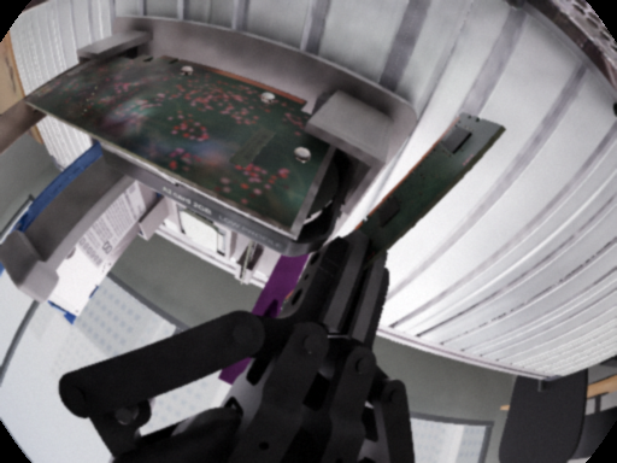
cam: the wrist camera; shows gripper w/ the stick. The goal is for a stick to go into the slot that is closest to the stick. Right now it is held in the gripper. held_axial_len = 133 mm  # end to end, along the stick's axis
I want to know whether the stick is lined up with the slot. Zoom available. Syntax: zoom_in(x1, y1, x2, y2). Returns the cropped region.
zoom_in(200, 180, 460, 440)
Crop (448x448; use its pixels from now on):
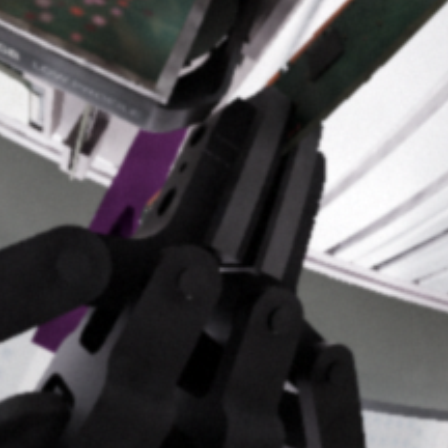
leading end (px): x=135, y=240
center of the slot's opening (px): x=114, y=244
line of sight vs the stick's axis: 39 deg

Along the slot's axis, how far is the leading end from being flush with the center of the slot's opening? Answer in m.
Hard to tell from nearly end-on: probably 0.013 to 0.031 m. A look from the side would help.
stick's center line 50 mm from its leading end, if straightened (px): x=182, y=193
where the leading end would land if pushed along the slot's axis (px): x=121, y=255

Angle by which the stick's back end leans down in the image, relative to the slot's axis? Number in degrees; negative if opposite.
-15

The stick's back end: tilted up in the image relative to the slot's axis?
yes

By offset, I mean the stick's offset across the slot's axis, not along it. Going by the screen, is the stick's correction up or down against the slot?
The correction is up on the screen.

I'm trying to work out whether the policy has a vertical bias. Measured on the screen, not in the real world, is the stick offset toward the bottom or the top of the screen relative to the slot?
Bottom

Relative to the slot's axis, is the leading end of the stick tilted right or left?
left

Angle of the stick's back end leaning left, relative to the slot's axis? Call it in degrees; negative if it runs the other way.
-16
